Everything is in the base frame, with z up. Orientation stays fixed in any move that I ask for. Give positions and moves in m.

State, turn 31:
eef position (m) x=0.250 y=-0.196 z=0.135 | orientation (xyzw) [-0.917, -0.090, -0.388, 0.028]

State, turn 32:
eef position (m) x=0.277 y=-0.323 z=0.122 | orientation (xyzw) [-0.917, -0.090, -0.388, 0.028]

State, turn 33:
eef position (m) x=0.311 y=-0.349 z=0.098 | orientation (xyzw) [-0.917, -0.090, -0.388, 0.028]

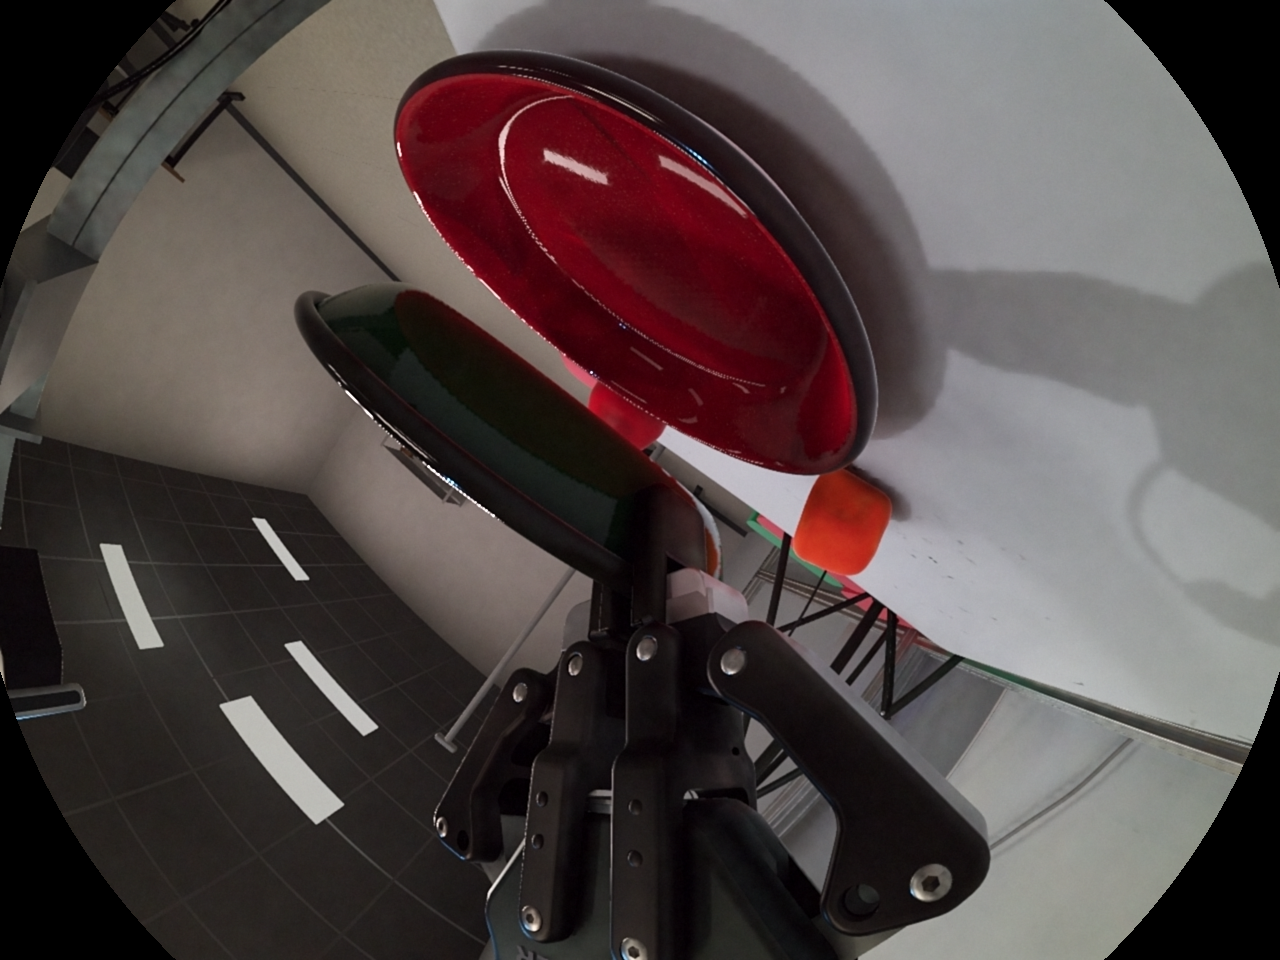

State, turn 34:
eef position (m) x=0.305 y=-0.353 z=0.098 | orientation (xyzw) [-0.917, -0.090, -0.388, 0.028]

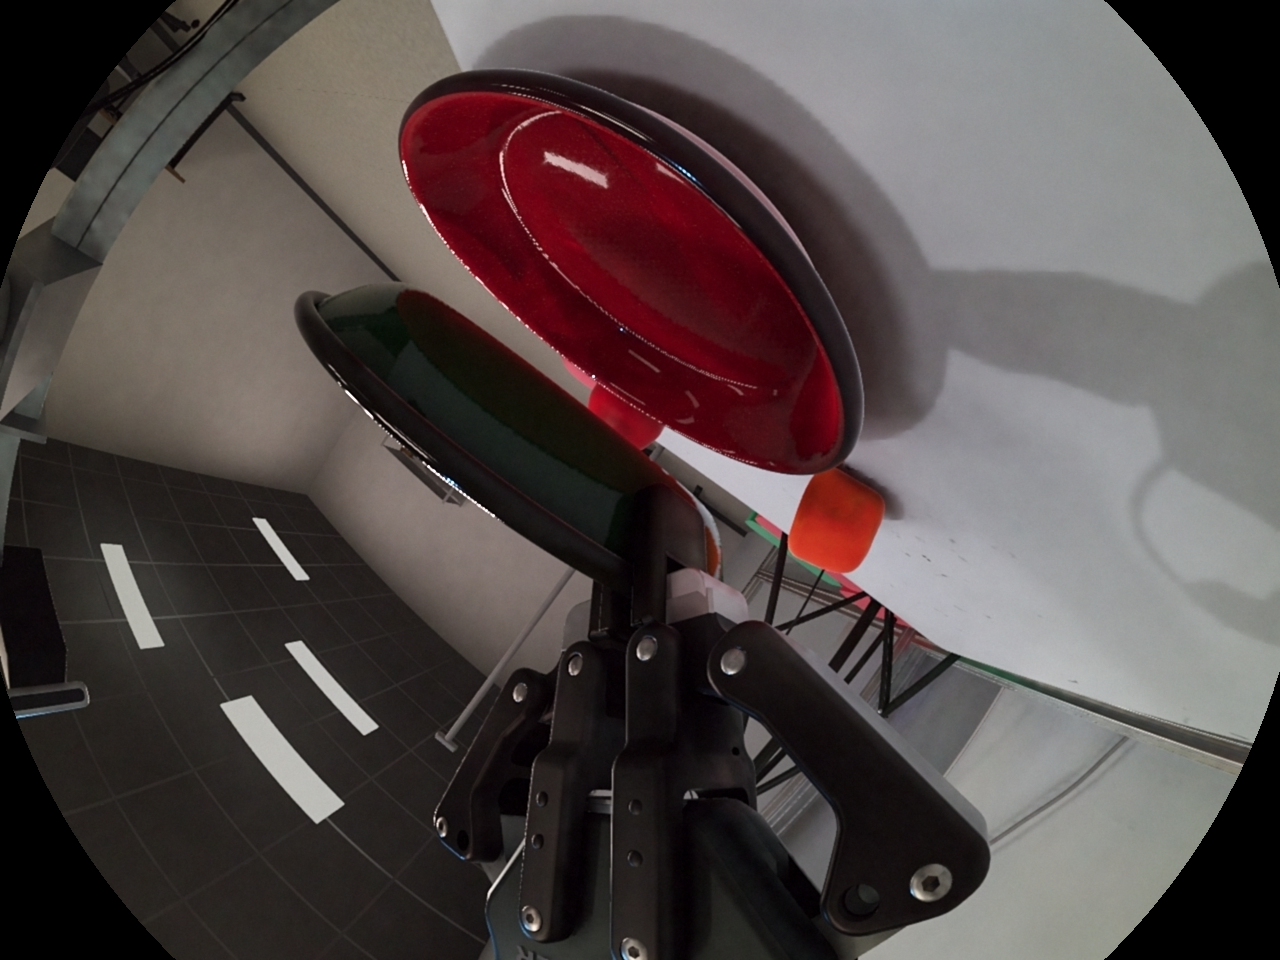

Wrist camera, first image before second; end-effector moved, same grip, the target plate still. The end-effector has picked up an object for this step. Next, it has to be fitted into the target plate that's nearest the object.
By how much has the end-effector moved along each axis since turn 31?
x=0.055 y=-0.157 z=-0.037
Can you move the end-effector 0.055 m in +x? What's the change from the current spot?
x=0.055 y=0.000 z=0.000
